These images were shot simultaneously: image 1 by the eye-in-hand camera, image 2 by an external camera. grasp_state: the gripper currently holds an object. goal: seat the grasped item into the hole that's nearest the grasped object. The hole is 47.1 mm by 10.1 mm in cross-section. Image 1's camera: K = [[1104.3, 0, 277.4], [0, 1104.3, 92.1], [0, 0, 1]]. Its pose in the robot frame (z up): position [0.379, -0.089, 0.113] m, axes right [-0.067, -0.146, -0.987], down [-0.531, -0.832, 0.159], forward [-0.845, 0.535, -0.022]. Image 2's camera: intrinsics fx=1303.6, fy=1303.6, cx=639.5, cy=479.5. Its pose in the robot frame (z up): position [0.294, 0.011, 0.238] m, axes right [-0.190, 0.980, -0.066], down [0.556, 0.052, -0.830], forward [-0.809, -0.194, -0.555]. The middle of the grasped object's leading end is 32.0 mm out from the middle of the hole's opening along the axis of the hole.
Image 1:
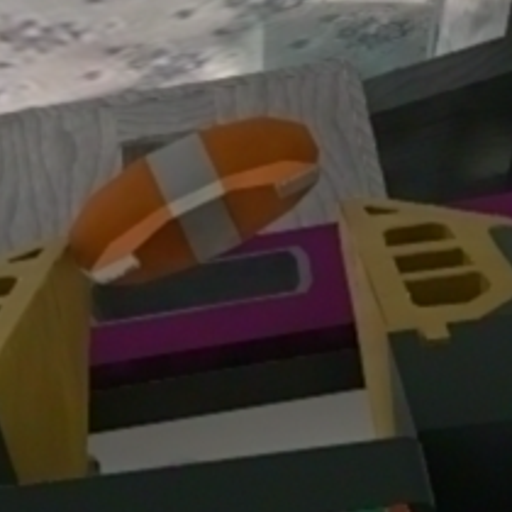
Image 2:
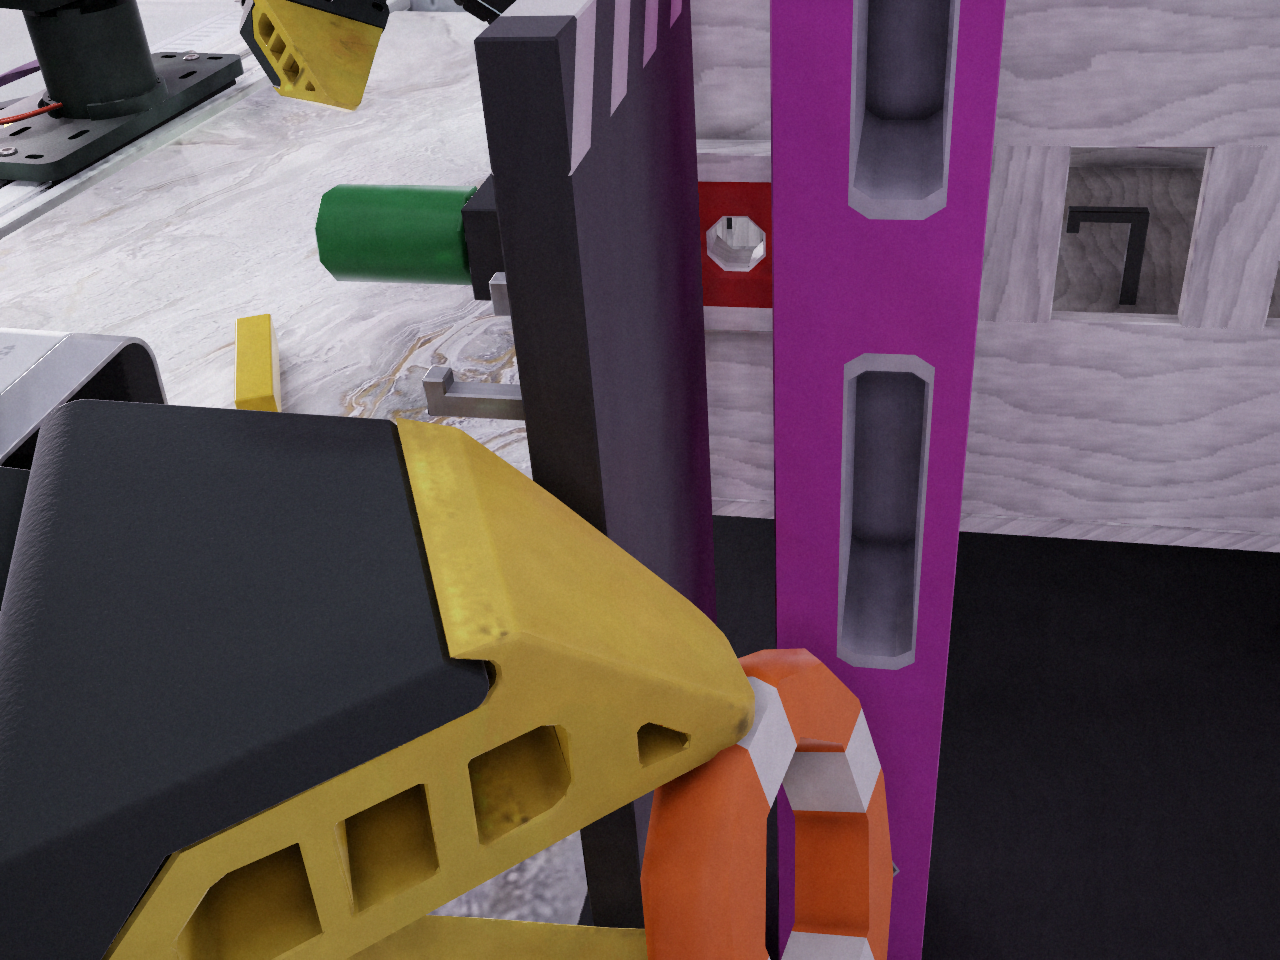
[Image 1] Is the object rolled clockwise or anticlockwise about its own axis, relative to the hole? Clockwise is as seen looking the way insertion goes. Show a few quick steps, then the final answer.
Across its leading end, its midline runs from [171, 254] to [251, 215]
Matched to the hole, that would run from [168, 241] to [255, 227]
So it's rolled about 17° anticlockwise
So: Anticlockwise

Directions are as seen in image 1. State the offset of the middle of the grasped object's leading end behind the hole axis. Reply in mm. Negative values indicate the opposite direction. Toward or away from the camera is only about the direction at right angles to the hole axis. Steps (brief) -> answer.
Image 1: leading end at [211, 234], hole at [194, 286]
Image 2: leading end at [838, 728], hole at [881, 524]
Let g be the gap along the axis, d the offset away from image 1's camera, and s the offset to the right in image 1
s ≈ 6.6 mm
In image 1 it looks 8.3 mm out along the axis: 0.4 g + 0.92 d - 0.03 s = 8.3
In image 2 it looks 24.7 mm out along the axis: 0.58 g - 0.15 d + 0.8 s = 24.7
Solving: g = 32.2 mm, d = -4.8 mm
So: -4.8

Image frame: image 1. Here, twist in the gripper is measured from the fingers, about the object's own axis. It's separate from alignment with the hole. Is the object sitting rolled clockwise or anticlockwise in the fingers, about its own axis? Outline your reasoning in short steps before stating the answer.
Across its leading end, its midline runs from [171, 254] to [251, 215]
Square in the fingers, that would run from [167, 240] to [255, 229]
So it's rolled about 19° anticlockwise
So: Anticlockwise

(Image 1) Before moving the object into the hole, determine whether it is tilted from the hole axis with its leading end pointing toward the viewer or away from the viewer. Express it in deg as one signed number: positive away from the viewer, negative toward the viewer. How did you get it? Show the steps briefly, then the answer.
Leading end at [211, 234]
30 mm back along its center line: [193, 192]
If it were straight, that would be at [191, 162]
The difference has a component of 28.3 px toward the viewer
At about 5.05 px/mm, that's 28.3 / 5.05 = 5.6 mm
Its tail end leans asin(5.6 / 30) = 11° that way, so its leading end points away from the viewer
So: +11

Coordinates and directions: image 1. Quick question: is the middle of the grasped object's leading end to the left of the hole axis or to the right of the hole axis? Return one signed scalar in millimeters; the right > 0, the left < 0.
+6.6

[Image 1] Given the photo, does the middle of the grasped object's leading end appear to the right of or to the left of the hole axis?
Right

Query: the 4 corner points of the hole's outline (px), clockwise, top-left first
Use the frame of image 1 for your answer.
[89, 282], [295, 248], [302, 290], [91, 324]

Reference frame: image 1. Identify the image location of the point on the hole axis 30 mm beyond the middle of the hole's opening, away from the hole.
[175, 228]

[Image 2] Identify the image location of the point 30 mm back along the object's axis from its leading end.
[761, 927]

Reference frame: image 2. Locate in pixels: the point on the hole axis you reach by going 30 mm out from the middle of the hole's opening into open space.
[871, 674]

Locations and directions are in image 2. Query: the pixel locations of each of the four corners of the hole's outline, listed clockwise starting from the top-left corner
[848, 369], [930, 372], [911, 658], [840, 652]

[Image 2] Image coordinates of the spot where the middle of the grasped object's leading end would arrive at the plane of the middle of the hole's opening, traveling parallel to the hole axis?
[853, 565]

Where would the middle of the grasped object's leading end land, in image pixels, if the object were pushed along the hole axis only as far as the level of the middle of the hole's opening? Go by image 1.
[228, 295]

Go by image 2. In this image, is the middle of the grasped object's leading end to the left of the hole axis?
Yes

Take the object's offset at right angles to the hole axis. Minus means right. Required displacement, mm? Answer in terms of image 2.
-3.3 mm
